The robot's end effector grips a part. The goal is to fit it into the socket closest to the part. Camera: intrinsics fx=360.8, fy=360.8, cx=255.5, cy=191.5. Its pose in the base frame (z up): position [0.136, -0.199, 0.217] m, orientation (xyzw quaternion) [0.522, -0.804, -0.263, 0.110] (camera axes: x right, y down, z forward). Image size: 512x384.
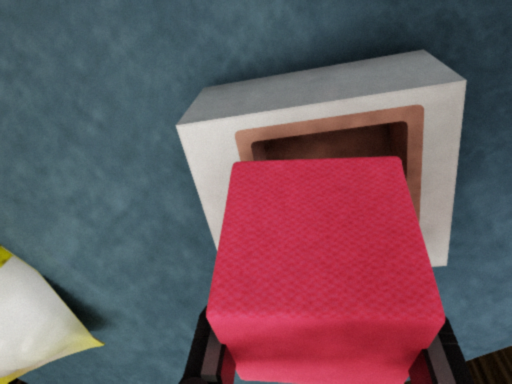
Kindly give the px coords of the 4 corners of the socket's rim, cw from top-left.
x=249, y=142, x=408, y=119, x=405, y=244, x=274, y=255

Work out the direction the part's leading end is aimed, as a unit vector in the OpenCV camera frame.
[0.07, -0.75, 0.66]

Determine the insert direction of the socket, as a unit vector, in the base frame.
[0.00, 0.00, -1.00]

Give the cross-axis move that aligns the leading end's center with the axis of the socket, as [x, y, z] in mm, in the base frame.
[-2.8, -9.5, 0.0]

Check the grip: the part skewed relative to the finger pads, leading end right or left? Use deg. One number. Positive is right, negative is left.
0

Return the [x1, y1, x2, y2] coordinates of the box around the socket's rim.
[249, 119, 408, 255]

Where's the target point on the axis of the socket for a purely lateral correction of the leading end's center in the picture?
x=334, y=207

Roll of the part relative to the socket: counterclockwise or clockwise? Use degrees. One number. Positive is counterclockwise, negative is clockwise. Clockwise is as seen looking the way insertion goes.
-6

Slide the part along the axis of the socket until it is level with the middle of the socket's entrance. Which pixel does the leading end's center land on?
x=312, y=198

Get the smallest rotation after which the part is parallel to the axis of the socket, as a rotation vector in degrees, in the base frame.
[5, 15, 0]

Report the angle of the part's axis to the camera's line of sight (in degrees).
51

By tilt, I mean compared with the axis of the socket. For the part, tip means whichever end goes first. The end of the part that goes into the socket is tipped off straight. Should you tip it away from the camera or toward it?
away

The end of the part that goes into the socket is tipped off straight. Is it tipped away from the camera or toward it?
toward

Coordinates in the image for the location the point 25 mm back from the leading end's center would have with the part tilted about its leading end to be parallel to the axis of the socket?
x=315, y=242

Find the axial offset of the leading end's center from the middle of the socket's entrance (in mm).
9.4

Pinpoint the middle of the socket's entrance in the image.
x=332, y=196

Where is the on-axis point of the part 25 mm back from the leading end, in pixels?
x=315, y=252

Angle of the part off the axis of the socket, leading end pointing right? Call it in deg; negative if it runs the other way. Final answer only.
1

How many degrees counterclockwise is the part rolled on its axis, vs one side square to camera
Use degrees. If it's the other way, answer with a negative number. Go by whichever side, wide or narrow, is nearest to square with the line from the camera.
-2

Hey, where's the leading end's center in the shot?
x=313, y=208

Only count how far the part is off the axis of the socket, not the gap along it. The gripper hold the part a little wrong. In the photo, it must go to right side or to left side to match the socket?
Right side

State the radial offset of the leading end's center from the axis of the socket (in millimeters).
9.9
